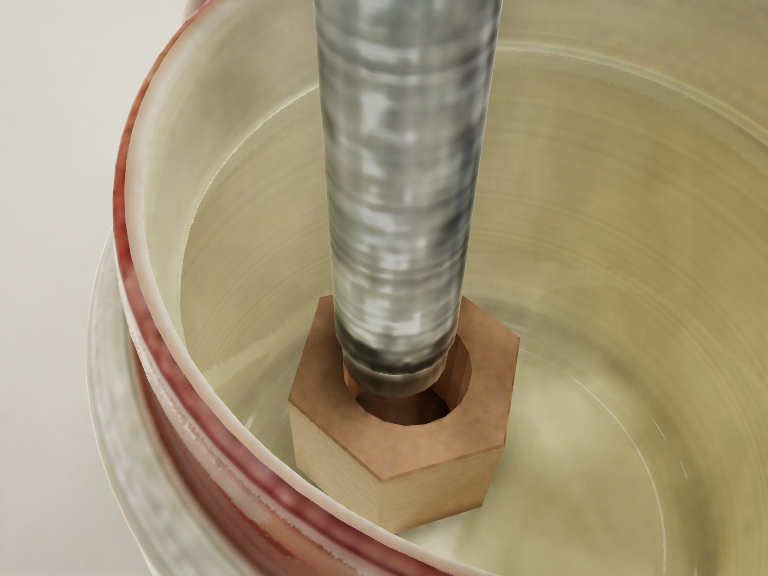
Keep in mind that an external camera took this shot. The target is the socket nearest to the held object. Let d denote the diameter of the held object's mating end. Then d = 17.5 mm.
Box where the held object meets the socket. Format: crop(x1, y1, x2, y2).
crop(150, 80, 610, 540)
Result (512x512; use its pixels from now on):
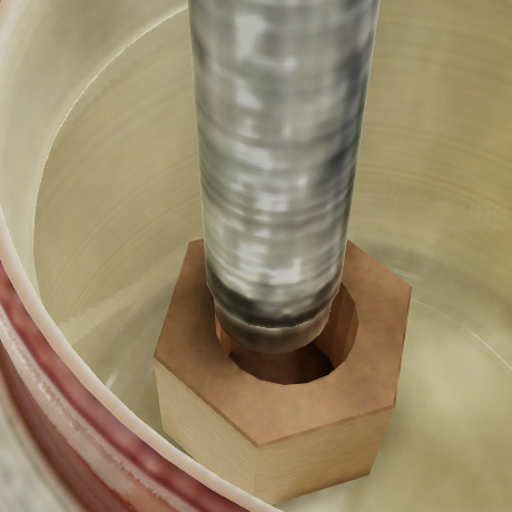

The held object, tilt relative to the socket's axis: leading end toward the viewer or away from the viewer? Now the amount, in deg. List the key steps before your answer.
If it were straight, the held object would be seen about 30° from end-on
It's seen about 32° from end-on
Its rear end leans 32 - 30 = 2° away from the viewer, so its leading end points toward the viewer
=> toward, 2 degrees

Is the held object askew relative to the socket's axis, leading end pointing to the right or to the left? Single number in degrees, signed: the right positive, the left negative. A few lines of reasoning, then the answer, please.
Leading end at (272, 309)
30 mm back along its center line: (277, 165)
If it were straight, that would be at (284, 175)
The difference has a component of 8.6 px to the left
At about 9.0 px/mm, that's 8.6 / 9.0 = 1.0 mm
Its rear end leans asin(1.0 / 30) = 2° that way, so its leading end points to the right
=> 2

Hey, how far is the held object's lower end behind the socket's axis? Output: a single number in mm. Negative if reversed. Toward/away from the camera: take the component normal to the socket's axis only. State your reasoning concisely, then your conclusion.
Leading end at (272, 309), socket at (286, 318)
Gap along the axis ≈ 0.9 mm
Pushed straight in, it lands at (272, 312)
Its miss has a component of 4.5 px away from the viewer
Scale that way ≈ 6.35 px/mm
Offset = 4.5 / 6.35 = 0.7 mm
=> 0.7

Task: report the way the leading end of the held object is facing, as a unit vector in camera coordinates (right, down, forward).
[-0.01, 0.60, 0.80]

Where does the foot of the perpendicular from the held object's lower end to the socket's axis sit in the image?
(287, 315)
